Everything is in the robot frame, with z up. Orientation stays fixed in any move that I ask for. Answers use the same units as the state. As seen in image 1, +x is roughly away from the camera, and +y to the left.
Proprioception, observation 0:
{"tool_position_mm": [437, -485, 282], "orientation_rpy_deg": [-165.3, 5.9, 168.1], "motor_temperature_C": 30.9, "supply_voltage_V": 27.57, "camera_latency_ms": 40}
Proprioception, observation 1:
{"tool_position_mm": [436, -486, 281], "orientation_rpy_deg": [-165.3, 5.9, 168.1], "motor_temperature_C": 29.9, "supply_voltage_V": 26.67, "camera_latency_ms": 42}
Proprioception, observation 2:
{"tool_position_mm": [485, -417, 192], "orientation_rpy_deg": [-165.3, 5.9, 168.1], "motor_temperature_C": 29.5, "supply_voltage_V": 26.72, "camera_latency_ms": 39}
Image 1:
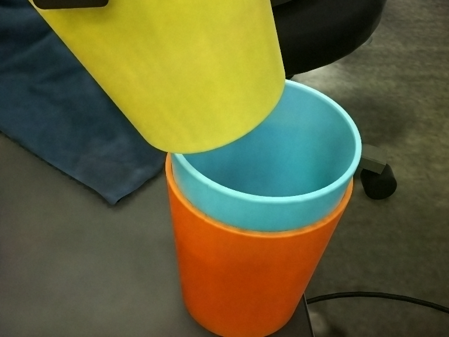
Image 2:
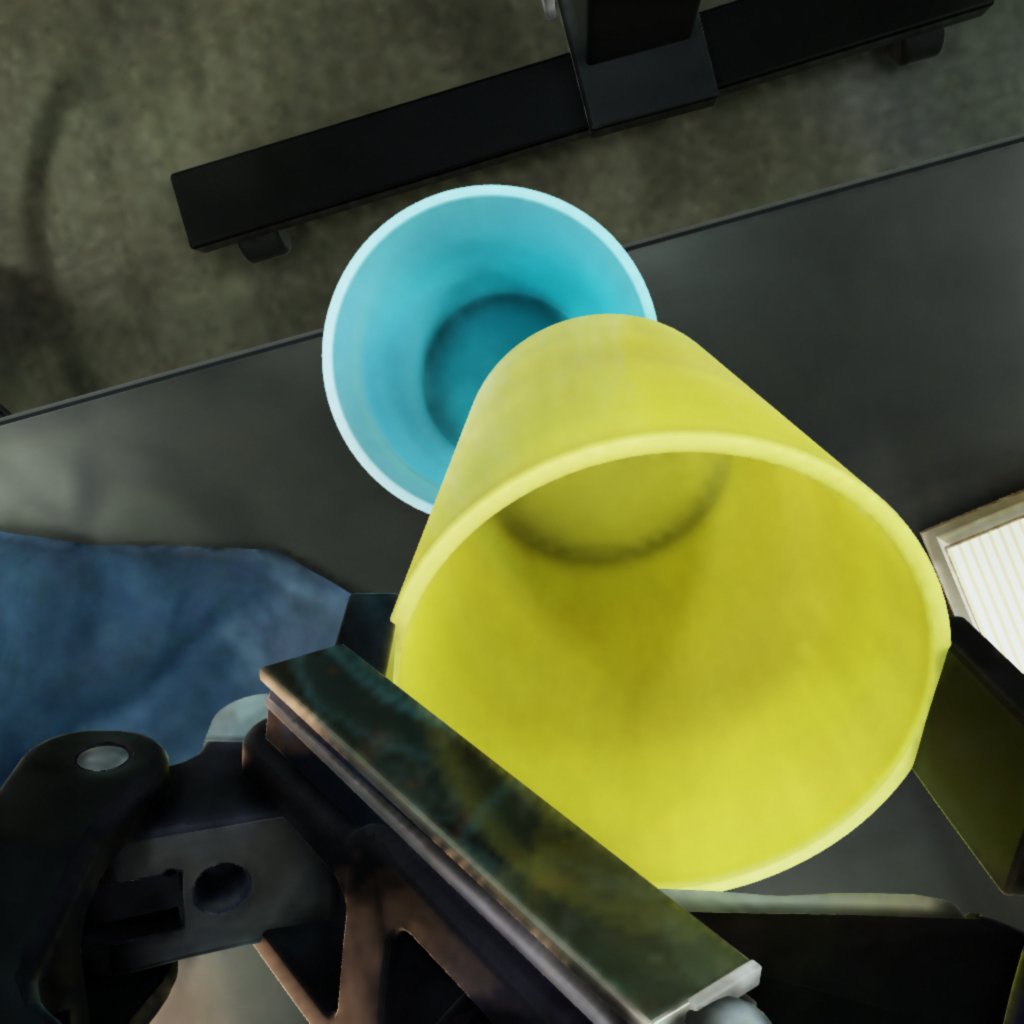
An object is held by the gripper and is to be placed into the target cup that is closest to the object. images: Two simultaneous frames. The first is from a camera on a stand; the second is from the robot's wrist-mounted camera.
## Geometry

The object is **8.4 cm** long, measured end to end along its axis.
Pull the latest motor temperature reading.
29.5 C

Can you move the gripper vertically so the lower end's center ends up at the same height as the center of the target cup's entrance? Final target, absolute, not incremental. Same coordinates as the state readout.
[485, -417, 161]

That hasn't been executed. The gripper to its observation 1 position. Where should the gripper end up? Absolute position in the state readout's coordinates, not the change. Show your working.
Now at [485, -417, 192]
Move by [-49, -69, 89]
x: 485 - 49 = 436
y: -417 - 69 = -486
z: 192 + 89 = 281
Final answer: [436, -486, 281]
